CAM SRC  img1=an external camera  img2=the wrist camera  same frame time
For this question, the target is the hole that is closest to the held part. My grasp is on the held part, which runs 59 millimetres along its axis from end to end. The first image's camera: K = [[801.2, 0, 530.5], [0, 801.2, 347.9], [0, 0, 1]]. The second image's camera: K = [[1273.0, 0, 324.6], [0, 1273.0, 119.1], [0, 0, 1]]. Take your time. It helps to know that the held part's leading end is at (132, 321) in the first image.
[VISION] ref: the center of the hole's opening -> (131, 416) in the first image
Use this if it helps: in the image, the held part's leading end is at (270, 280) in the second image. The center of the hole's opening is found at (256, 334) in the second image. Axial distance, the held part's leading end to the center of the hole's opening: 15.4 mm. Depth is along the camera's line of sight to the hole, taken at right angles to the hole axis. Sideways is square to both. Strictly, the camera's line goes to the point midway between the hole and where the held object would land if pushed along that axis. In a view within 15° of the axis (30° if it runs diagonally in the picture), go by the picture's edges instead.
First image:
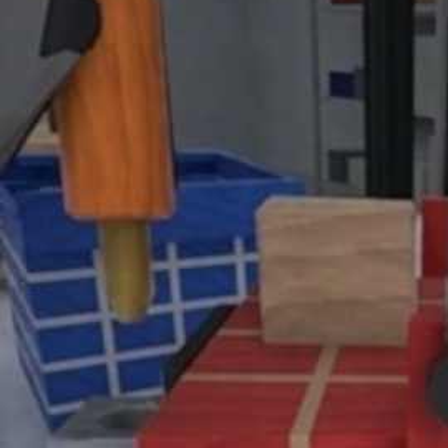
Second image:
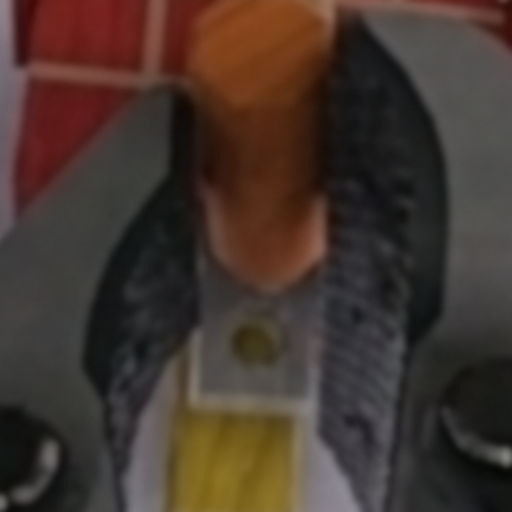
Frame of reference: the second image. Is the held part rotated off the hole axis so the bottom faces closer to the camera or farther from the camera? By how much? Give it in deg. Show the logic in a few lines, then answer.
Bottom at (270, 280)
50 mm back along its center line: (263, 90)
If it were straight, that would be at (345, 80)
The difference has a component of 35.2 px closer to the camera
At about 8.71 px/mm, that's 35.2 / 8.71 = 4.0 mm
Its rear end leans asin(4.0 / 50) = 5° that way, so its bottom points farther from the camera
Final answer: Farther, 5°
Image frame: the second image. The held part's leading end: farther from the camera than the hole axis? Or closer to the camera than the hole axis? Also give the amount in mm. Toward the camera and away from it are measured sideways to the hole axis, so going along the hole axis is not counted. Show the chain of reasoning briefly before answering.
The second image: bottom at (270, 280), hole at (256, 334)
The first image: bottom at (132, 321), hole at (131, 416)
Let g be the gap along the axis, d the offset away from the second image's camera, and s the offset to the right in the second image
s ≈ -0.8 mm
In the second image it looks 7.1 mm out along the axis: 0.37 g + 0.93 d + 0.01 s = 7.1
In the first image it looks 14.0 mm out along the axis: 0.92 g - 0.25 d - 0.31 s = 14.0
Solving: g = 15.4 mm, d = 1.5 mm
Final answer: Farther, 1.5 mm
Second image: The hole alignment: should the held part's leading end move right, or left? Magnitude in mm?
Right, 0.8 mm
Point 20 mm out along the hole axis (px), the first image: (116, 291)
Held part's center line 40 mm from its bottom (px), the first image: (106, 34)
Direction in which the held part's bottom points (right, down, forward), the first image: [0.00, 0.98, 0.19]
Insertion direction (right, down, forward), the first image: [-0.06, 0.94, 0.34]
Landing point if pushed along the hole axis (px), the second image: (254, 323)
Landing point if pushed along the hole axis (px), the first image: (143, 416)
